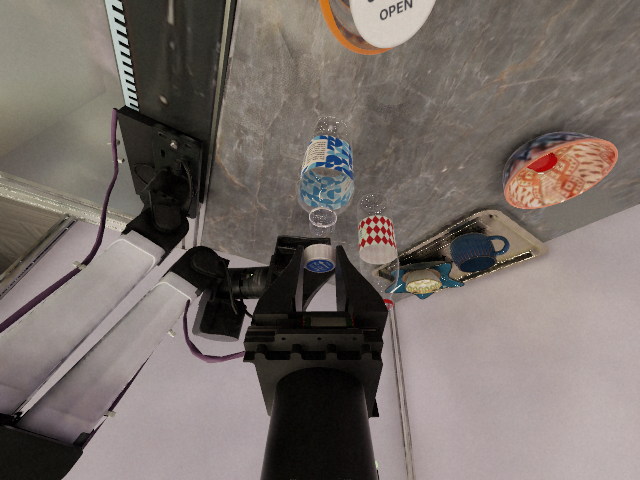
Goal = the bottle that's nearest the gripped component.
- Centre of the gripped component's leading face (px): x=319, y=252
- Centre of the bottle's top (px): x=321, y=229
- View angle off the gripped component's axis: 60 degrees
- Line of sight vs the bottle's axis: 51 degrees
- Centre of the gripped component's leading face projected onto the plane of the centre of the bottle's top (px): x=321, y=229
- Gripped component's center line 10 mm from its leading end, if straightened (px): x=319, y=261

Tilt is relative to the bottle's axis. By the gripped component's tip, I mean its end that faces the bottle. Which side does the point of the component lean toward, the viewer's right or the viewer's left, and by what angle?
The viewer's left, 4°

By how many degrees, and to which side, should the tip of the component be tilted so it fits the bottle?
4° to the right

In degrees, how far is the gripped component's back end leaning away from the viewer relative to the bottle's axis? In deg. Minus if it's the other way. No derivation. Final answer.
3
